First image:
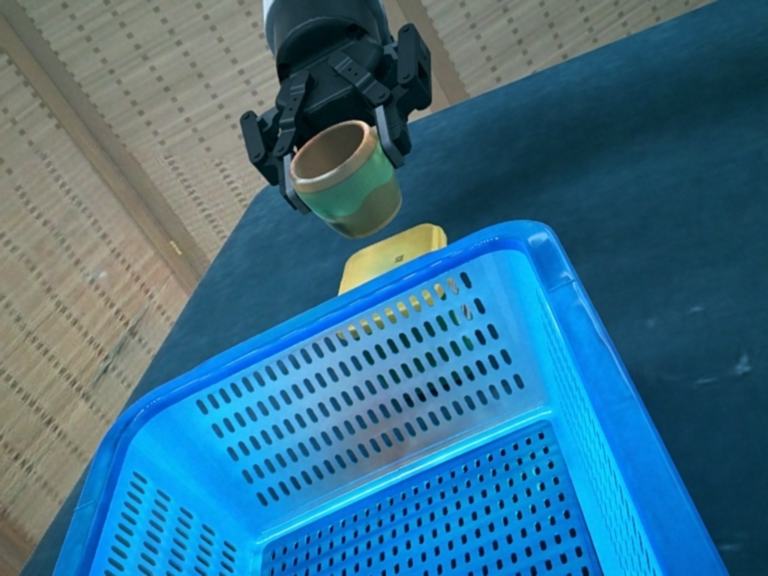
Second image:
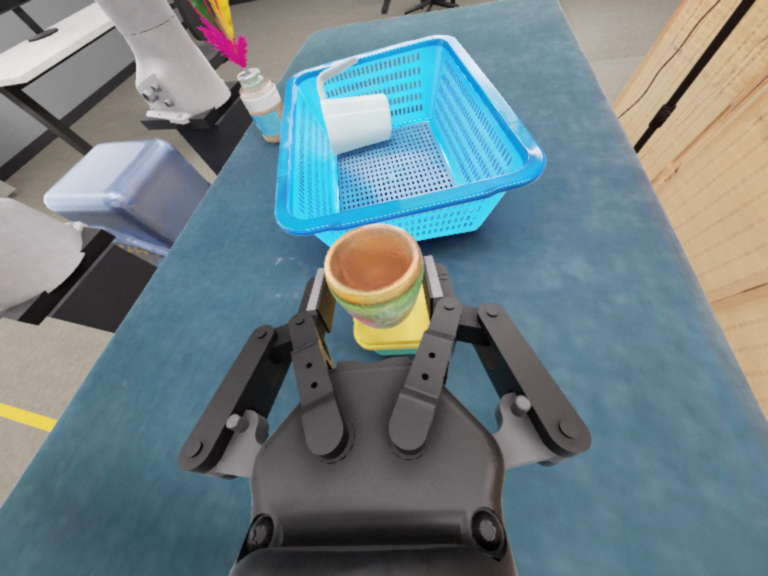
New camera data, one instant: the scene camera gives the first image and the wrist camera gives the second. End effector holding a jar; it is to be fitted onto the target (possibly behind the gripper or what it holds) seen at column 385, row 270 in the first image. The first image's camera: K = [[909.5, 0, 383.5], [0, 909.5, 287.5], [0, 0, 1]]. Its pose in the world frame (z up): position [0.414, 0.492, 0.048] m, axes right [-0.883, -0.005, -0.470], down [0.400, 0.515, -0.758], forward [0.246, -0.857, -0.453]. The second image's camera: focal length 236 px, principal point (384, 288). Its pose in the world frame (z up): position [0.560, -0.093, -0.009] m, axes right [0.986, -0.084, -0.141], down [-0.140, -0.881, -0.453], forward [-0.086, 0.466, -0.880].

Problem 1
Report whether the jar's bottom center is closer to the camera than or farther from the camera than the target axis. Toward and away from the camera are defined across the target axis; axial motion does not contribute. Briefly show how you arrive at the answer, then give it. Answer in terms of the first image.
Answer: The first image: bottom at (371, 214), target at (385, 270)
The second image: bottom at (383, 303), target at (393, 295)
Let g be the gap along the axis, d the offset away from the first image's camera, and s the offset to the right in the first image
s ≈ 10.6 mm
In the first image it looks 34.2 mm out along the axis: 0.9 g + 0.44 d = 34.2
In the second image it looks -3.6 mm out along the axis: 0.44 g - 0.89 d - 0.12 s = -3.6
Solving: g = 29.6 mm, d = 17.2 mm
Answer: Farther

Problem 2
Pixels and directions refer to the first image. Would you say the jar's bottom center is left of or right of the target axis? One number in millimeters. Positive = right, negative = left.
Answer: 10.6

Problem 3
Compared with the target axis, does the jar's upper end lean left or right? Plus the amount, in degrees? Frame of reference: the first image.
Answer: Left, 3°

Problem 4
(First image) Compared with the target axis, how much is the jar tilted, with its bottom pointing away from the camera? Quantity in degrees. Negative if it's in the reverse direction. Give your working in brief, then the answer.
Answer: Bottom at (371, 214)
50 mm back along its center line: (330, 154)
If it were straight, that would be at (331, 148)
The difference has a component of 3.6 px closer to the camera
At about 0.52 px/mm, that's 3.6 / 0.52 = 6.9 mm
Its upper end leans asin(6.9 / 50) = 8° that way, so its bottom points farther from the camera
Answer: 8
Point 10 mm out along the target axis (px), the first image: (377, 257)
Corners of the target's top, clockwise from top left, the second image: (359, 260), (426, 254), (435, 340), (355, 343)
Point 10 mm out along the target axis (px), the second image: (391, 290)
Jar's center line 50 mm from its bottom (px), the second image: (371, 258)
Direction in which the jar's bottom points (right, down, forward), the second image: [0.14, 0.58, 0.80]
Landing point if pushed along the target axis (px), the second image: (388, 316)
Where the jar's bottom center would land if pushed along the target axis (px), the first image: (393, 251)

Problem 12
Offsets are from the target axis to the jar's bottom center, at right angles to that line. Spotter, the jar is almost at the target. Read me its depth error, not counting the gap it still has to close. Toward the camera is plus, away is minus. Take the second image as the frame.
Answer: +18.0 mm

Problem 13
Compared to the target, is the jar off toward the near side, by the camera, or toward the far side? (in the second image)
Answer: Toward the near side, 18.0 mm.
